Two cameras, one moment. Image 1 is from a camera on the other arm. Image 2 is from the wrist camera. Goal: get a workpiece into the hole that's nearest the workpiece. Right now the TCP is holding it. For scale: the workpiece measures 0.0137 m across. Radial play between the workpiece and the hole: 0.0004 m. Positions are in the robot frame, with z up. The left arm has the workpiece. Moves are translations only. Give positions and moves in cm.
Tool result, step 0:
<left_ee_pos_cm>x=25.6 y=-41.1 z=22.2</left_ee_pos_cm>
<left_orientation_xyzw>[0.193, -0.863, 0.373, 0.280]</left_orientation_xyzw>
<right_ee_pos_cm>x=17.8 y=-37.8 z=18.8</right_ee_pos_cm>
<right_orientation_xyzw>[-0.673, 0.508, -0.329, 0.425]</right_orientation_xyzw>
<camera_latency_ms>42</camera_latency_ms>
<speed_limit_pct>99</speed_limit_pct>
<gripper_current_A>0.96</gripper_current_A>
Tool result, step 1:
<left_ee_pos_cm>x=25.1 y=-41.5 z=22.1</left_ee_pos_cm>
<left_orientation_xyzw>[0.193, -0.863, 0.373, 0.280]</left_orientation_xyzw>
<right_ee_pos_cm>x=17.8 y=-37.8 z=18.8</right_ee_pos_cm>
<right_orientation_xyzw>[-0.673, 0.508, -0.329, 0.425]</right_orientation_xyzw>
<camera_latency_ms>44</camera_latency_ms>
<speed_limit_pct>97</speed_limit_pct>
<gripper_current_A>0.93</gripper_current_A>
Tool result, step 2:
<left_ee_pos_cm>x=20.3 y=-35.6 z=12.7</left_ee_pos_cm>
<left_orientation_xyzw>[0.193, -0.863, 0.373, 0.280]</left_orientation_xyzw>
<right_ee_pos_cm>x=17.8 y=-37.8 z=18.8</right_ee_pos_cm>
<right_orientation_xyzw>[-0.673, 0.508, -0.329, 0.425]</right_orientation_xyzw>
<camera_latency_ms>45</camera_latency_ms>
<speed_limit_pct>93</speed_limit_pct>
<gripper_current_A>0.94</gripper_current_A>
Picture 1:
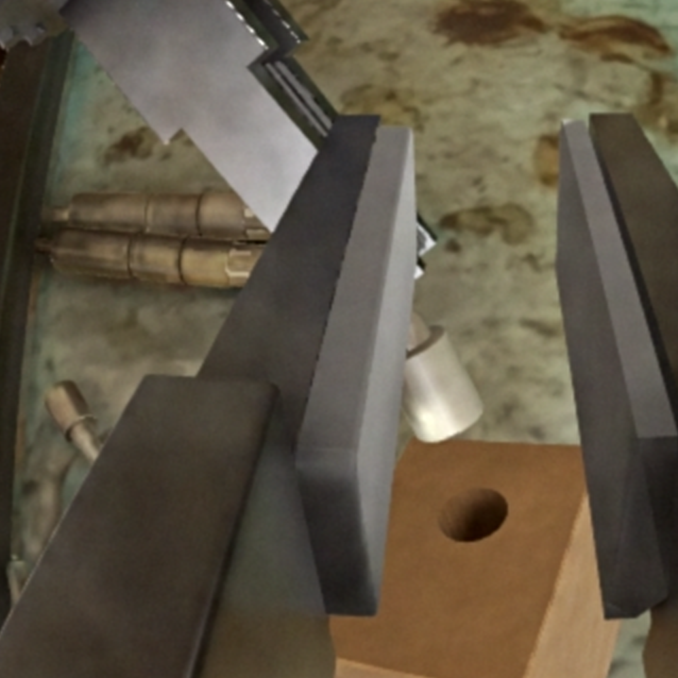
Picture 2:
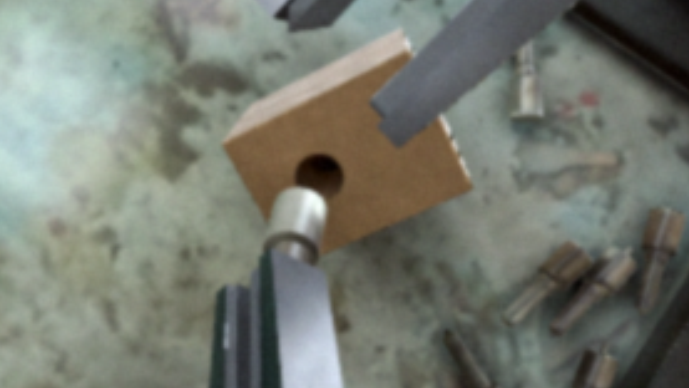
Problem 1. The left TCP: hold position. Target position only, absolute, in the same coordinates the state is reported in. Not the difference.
x=20.3 y=-35.6 z=12.7
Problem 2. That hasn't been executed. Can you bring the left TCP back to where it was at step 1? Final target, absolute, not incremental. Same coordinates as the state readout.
x=25.1 y=-41.5 z=22.1
